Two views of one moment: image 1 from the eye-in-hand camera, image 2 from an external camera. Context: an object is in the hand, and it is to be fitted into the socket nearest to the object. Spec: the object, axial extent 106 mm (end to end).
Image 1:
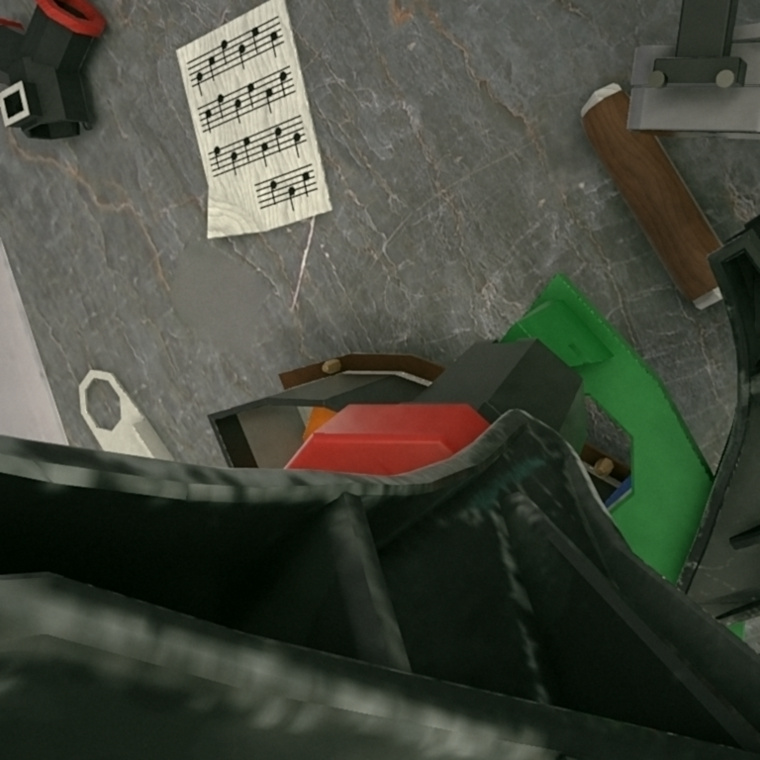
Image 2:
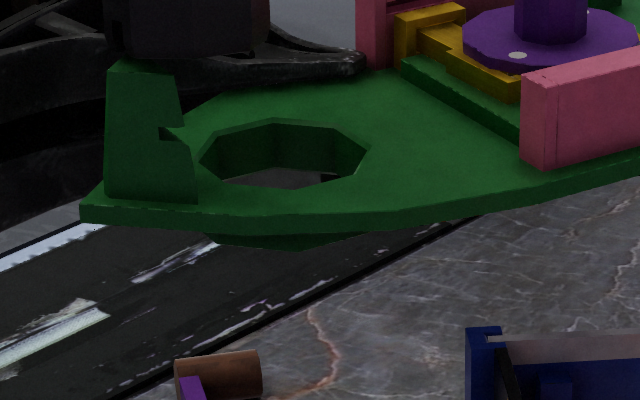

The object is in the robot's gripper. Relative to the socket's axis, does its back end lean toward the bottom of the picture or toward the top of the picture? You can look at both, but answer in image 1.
Down
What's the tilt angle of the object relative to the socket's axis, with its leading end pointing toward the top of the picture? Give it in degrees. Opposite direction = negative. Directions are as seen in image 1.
4
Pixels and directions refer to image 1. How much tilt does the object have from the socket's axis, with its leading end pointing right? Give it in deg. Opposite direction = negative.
-11
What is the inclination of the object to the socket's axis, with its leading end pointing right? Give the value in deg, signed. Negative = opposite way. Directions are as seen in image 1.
-11
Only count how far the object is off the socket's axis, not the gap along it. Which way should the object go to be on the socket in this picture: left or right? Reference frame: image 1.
right
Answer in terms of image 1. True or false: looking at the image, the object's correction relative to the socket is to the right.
True
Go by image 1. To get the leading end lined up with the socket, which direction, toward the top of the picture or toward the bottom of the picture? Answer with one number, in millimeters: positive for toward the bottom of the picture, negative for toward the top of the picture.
28.0
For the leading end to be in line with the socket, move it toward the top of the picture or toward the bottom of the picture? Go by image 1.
Down
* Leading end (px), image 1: (515, 403)
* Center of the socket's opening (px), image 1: (563, 460)
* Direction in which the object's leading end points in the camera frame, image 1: [0.36, -0.28, 0.89]
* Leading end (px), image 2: (188, 45)
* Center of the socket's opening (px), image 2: (284, 152)
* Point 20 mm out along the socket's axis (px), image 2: (281, 87)
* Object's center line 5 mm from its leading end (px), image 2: (187, 27)
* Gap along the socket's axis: 38.7 mm
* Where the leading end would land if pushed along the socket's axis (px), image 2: (196, 176)
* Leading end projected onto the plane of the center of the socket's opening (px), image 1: (559, 379)
